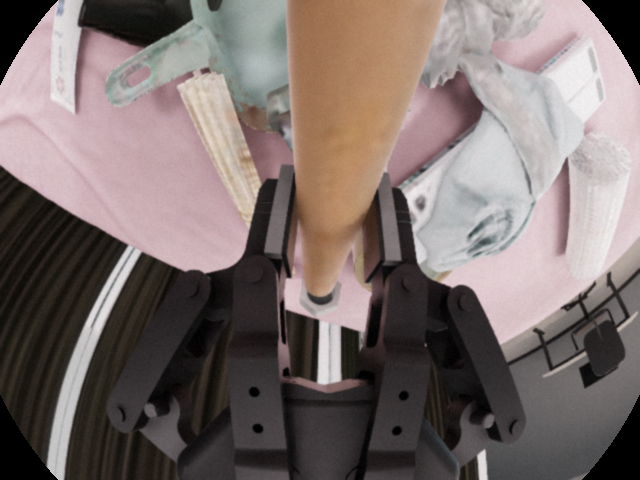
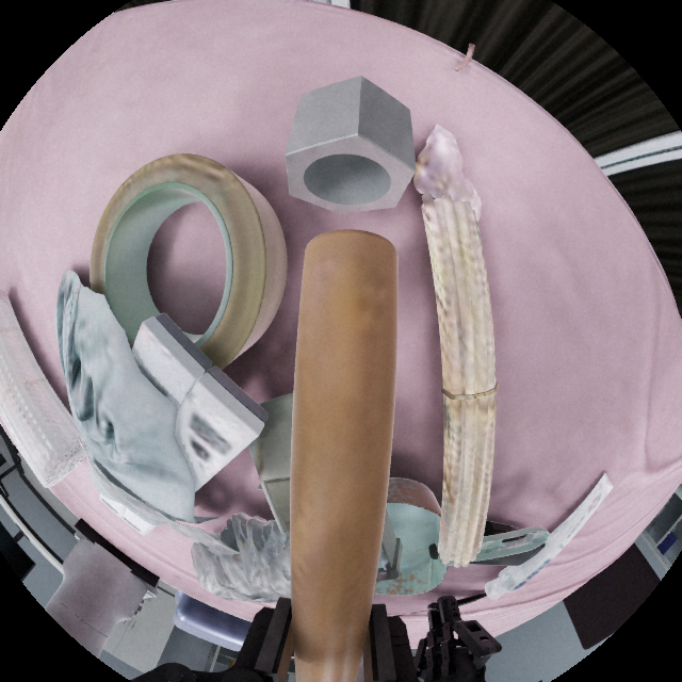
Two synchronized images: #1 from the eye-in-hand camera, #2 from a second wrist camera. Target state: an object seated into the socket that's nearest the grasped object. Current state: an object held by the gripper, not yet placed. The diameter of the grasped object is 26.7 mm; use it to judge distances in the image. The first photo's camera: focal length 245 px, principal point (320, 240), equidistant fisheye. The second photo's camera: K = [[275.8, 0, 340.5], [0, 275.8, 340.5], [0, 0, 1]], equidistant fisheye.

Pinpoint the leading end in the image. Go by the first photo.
(319, 282)
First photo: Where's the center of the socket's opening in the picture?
(320, 291)
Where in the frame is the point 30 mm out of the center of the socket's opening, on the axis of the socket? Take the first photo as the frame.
(323, 282)
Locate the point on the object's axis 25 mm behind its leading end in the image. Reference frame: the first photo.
(320, 275)
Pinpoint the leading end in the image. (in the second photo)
(351, 249)
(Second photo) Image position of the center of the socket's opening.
(347, 182)
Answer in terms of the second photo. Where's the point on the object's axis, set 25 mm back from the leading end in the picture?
(347, 334)
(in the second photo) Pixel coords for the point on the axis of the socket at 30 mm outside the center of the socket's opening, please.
(340, 269)
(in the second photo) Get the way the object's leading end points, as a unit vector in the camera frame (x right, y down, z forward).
[0.05, -0.99, 0.13]
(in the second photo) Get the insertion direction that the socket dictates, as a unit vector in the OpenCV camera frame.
[0.07, -0.99, 0.07]
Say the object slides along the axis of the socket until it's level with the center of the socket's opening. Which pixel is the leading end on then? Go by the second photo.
(355, 186)
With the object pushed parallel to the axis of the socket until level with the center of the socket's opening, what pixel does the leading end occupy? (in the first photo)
(318, 288)
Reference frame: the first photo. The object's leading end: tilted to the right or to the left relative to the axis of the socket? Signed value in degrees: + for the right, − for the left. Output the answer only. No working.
1
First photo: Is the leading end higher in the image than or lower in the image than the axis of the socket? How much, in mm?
2.4 mm higher
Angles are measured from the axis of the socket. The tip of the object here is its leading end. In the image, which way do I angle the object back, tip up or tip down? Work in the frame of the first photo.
Tip down
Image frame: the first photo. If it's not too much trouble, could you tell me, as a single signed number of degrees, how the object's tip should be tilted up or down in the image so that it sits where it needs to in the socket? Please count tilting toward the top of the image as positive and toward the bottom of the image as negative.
-3°
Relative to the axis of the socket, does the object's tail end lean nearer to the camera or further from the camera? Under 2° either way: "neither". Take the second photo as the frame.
nearer
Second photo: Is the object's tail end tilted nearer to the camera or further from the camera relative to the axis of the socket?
nearer
